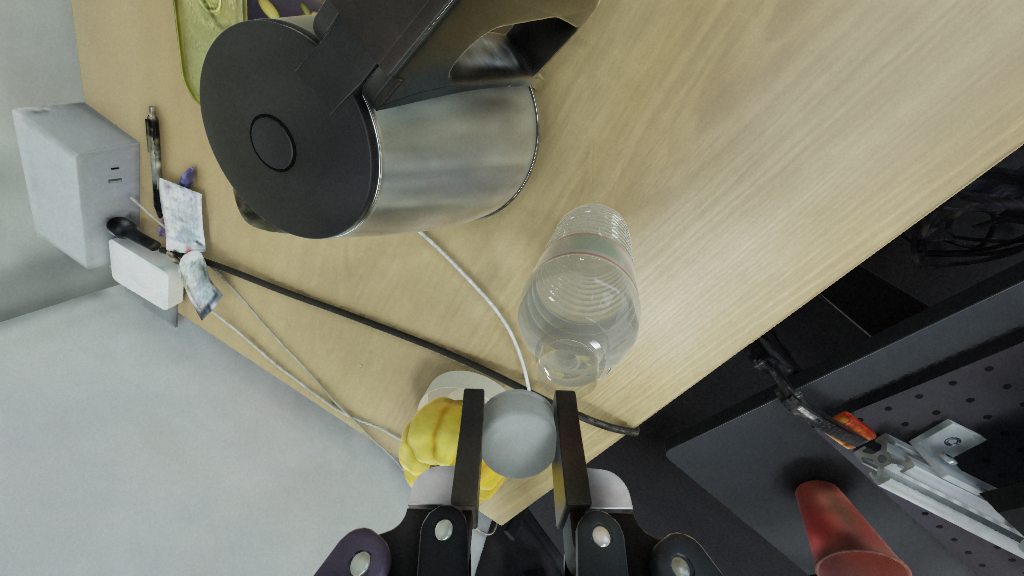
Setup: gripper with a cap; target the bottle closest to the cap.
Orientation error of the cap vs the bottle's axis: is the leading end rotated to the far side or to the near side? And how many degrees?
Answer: 14° to the far side
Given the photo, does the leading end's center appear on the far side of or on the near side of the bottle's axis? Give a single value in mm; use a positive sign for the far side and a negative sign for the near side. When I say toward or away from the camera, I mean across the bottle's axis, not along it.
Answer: 10
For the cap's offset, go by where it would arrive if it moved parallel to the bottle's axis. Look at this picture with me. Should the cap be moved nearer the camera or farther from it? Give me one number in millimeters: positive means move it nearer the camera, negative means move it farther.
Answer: +10 mm
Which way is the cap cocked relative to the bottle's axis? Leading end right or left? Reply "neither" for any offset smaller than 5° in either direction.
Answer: Left
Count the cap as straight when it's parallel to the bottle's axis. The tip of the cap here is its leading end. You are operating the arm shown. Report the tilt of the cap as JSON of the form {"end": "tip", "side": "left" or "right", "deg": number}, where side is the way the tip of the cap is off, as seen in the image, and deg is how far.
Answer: {"end": "tip", "side": "left", "deg": 14}
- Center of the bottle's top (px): (568, 364)
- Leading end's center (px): (517, 424)
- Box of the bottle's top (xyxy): [539, 338, 598, 387]
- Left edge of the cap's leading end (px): (478, 417)
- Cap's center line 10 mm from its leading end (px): (518, 442)
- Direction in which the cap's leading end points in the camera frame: [-0.01, -0.25, 0.97]
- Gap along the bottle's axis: 29 mm
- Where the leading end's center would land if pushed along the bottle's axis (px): (533, 372)
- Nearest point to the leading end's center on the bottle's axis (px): (558, 416)
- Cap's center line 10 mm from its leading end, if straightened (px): (510, 446)
